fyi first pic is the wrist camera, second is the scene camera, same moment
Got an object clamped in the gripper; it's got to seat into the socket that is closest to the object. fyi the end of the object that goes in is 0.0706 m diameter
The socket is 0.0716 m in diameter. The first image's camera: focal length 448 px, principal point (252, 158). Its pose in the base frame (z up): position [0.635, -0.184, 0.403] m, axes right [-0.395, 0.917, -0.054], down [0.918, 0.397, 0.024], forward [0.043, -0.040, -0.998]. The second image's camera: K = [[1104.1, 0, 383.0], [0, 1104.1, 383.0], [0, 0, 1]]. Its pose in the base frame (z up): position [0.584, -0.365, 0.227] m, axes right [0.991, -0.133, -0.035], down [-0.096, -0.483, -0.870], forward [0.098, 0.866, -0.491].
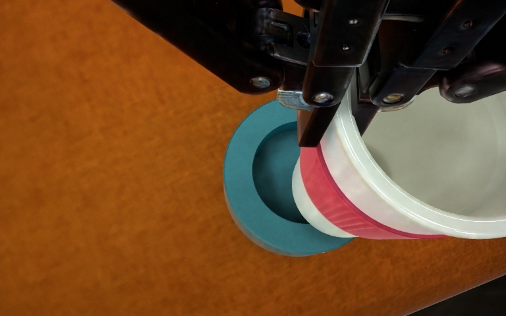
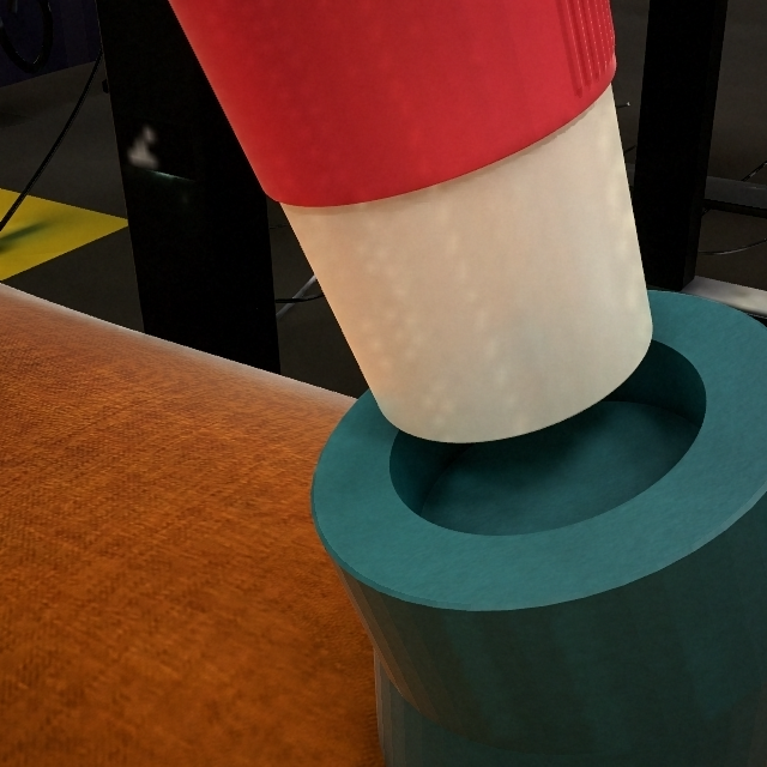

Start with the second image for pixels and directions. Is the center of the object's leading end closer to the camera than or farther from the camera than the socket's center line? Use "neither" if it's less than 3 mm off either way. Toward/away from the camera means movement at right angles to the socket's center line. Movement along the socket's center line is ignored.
farther
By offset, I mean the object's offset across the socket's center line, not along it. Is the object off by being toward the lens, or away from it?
Away from the lens, 26.6 mm.
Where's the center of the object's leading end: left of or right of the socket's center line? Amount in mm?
left, 1.8 mm
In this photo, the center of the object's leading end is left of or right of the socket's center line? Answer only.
left
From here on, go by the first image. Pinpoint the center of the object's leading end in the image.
(342, 185)
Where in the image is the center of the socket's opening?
(304, 170)
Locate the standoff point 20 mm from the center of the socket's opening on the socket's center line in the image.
(310, 163)
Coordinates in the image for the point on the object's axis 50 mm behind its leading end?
(365, 169)
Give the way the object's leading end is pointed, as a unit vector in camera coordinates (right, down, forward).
[-0.06, 0.24, 0.97]
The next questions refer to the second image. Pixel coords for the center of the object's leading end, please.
(511, 356)
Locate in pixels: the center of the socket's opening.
(541, 423)
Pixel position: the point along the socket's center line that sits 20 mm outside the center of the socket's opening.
(517, 350)
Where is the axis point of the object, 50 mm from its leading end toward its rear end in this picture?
(450, 170)
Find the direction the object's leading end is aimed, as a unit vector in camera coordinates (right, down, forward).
[0.32, 0.81, 0.50]
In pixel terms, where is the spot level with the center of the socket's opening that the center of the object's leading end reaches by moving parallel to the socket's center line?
(514, 365)
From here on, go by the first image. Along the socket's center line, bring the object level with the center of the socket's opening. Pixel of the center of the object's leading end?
(341, 186)
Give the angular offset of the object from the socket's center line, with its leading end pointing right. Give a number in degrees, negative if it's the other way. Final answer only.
0
